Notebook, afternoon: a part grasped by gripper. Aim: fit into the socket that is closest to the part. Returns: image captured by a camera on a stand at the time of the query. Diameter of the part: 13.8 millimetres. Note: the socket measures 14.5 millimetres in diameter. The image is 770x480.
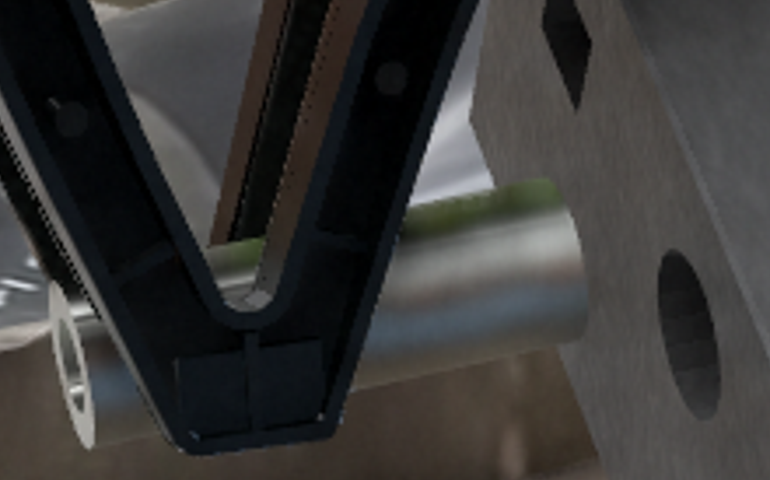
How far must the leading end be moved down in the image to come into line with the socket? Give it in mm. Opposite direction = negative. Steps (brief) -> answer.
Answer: Leading end at (559, 259), socket at (688, 335)
Gap along the axis ≈ 8.1 mm
Pushed straight in, it lands at (651, 240)
Its miss has a component of 100.7 px up in the image
Scale that way ≈ 12.03 px/mm
Offset = 100.7 / 12.03 = 8.4 mm
Answer: 8.4
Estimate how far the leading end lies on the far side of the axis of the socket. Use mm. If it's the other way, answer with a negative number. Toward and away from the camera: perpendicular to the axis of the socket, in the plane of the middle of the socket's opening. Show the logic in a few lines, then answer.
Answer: Leading end at (559, 259), socket at (688, 335)
Gap along the axis ≈ 8.1 mm
Pushed straight in, it lands at (651, 240)
Its miss has a component of 17.5 px away from the camera
Scale that way ≈ 3.58 px/mm
Offset = 17.5 / 3.58 = 4.9 mm
Answer: 4.9
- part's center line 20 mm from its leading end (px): (330, 309)
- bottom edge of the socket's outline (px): (706, 422)
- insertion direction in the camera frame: [0.95, -0.20, 0.25]
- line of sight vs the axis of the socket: 73°
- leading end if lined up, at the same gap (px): (596, 355)
